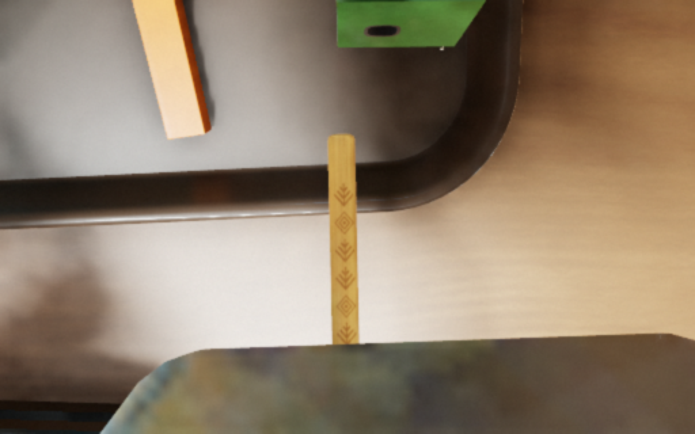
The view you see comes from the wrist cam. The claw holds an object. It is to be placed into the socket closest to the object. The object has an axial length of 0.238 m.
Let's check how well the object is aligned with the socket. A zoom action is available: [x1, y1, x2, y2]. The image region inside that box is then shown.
[180, 0, 490, 310]
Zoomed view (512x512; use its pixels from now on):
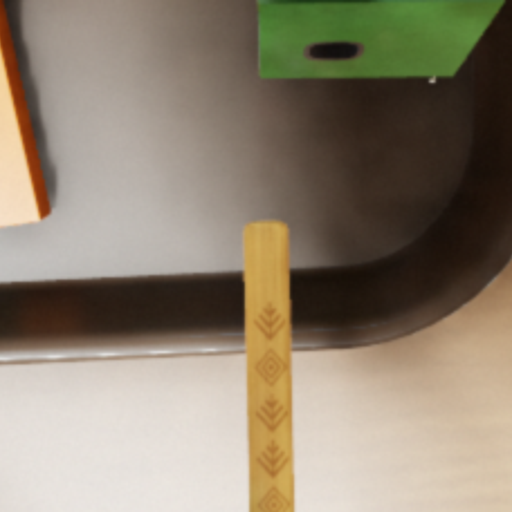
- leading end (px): [265, 222]
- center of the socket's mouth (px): [333, 51]
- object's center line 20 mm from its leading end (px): [268, 352]
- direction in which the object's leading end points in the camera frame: [-0.02, -1.00, 0.00]
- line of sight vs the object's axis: 81.6°
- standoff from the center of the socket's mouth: 27.4 mm
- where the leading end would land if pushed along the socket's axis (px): [263, 44]
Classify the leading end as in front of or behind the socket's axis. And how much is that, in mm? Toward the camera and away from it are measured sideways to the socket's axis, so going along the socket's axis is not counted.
4.1 mm in front
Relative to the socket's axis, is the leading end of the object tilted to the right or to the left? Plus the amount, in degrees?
0.5° left
